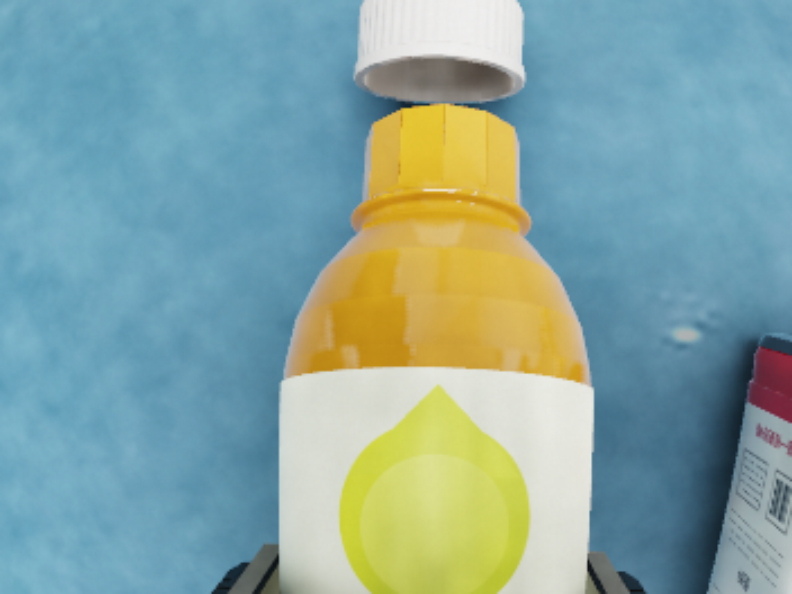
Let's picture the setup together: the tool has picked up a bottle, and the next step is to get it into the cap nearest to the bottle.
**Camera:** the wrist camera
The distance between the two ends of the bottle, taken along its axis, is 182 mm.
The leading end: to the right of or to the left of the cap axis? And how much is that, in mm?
right, 1.3 mm
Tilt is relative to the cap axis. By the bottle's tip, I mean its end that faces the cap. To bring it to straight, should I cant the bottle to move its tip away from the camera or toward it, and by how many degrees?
Tip toward the camera, 15°
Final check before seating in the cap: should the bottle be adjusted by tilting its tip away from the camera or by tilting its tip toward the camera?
It should be adjusted by tilting its tip 15° toward the camera.
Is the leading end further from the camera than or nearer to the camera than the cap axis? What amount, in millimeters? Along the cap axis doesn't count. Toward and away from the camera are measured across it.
nearer, 7.1 mm
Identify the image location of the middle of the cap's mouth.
(439, 82)
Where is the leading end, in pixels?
(443, 141)
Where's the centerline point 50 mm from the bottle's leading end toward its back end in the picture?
(438, 344)
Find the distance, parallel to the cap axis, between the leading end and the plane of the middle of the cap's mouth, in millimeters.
17.6 mm
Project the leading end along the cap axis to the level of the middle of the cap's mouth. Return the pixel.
(444, 74)
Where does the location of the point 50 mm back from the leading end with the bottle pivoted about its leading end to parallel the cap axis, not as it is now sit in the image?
(437, 346)
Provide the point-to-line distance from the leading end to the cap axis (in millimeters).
7.2 mm
